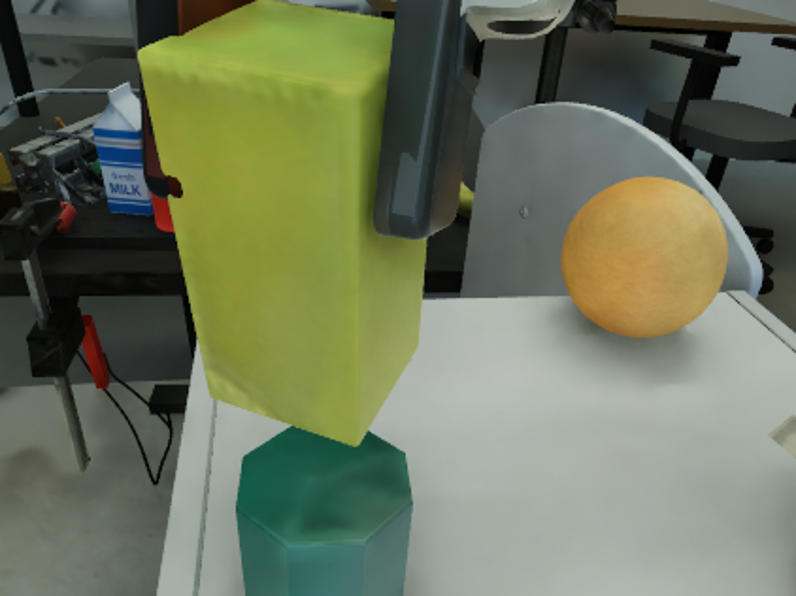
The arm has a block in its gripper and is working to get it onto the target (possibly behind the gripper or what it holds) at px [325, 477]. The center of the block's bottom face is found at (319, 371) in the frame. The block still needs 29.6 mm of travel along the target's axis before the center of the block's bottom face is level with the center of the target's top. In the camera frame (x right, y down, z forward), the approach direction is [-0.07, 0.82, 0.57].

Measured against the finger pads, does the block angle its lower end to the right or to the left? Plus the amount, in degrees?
Left, 2 deg
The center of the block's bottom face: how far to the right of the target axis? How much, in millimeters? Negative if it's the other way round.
-1.2
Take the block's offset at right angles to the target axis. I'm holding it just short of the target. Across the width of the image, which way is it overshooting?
To the left.
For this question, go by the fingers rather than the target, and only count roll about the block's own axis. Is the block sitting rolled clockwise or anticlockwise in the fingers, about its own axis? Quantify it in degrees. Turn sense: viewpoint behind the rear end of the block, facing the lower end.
Clockwise, 5 deg
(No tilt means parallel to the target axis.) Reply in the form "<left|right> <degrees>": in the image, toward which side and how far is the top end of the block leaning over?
left 2
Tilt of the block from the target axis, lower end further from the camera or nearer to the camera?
Further
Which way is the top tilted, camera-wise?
Toward the camera.
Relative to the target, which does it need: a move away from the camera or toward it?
away
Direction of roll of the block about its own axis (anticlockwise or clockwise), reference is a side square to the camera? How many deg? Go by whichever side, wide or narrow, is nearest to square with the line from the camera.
Clockwise, 29 deg
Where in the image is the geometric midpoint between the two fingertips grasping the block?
(299, 214)
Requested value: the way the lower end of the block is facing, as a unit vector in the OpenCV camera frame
[-0.05, 0.74, 0.67]
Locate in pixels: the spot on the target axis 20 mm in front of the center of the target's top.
(325, 406)
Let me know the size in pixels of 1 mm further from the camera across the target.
3.3
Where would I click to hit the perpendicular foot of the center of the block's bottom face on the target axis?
(325, 367)
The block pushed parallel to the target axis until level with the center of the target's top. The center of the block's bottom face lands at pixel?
(320, 482)
